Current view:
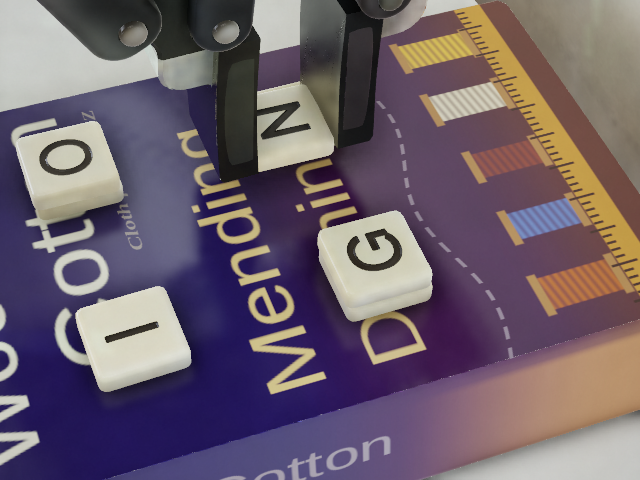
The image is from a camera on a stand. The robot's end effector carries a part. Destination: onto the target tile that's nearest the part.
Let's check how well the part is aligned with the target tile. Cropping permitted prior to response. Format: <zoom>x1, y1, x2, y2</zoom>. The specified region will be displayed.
<zoom>130, 20, 380, 270</zoom>
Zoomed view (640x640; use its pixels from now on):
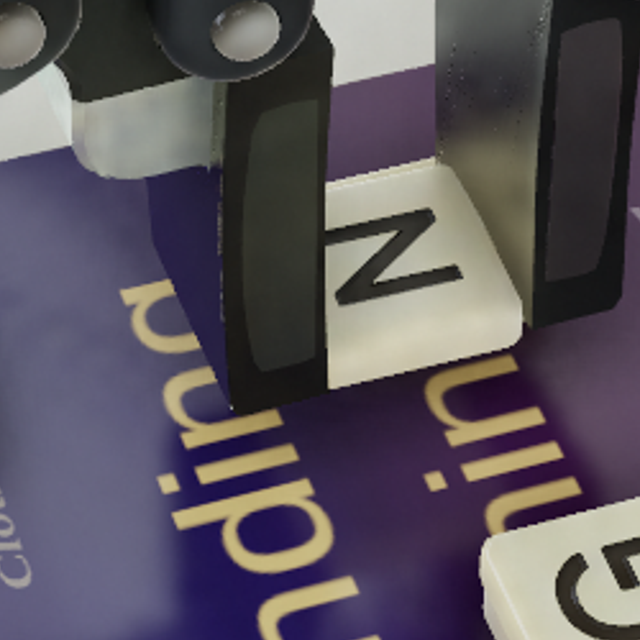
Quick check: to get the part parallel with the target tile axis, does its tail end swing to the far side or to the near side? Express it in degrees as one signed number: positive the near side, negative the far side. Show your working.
If it were straight, the part would be seen about 44° from end-on
It's seen about 43° from end-on
Its tail end leans 44 - 43 = 1° to the near side, so its lower end points to the far side
Answer: -1
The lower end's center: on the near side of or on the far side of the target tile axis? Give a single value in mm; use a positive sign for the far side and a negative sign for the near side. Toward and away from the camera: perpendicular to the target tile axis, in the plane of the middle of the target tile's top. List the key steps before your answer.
Lower end at (384,290), target tile at (418,234)
Gap along the axis ≈ 6.7 mm
Pushed straight on, it lands at (383,343)
Its miss has a component of 109.5 px to the near side
Scale that way ≈ 8.06 px/mm
Offset = 109.5 / 8.06 = 13.6 mm
Answer: -13.6
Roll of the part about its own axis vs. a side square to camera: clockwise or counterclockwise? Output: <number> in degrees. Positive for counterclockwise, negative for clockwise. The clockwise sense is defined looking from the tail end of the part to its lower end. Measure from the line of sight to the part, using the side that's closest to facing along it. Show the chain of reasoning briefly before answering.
Across its lower end, its midline runs from (278,315) to (489,266)
Square to the camera, that would run from (273,287) to (495,293)
So it's rolled about 20° counterclockwise
Answer: 20
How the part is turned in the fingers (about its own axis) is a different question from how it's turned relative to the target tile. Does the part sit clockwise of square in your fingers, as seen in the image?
Yes
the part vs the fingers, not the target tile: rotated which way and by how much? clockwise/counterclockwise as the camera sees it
clockwise, 3°
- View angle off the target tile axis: 45 degrees
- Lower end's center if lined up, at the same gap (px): (419,181)
